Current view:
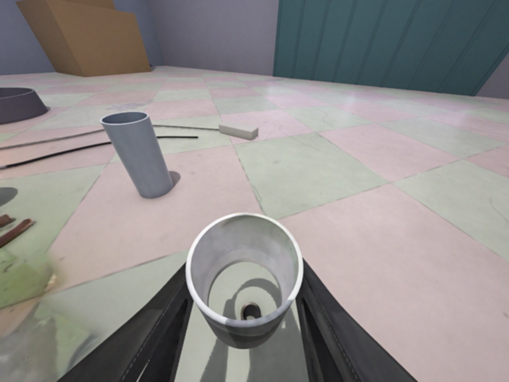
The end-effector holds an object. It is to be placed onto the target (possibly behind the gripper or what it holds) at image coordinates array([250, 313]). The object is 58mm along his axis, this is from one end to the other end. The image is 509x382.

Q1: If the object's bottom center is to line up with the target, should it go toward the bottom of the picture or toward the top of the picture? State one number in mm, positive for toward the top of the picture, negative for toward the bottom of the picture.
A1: 2
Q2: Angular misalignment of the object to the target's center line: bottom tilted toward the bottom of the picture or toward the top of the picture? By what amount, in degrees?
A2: up, 1°
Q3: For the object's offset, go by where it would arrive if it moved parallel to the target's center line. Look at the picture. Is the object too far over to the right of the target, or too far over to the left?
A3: left
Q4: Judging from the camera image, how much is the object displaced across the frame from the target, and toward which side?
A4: 5 mm toward the left
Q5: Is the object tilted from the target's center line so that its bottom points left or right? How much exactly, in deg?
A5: 0°
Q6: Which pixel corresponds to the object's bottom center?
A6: (245, 296)
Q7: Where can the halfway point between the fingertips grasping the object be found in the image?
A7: (246, 263)
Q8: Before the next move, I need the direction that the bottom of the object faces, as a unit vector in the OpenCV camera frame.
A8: [-0.04, 0.75, 0.66]
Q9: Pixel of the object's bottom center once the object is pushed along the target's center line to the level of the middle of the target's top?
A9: (245, 315)
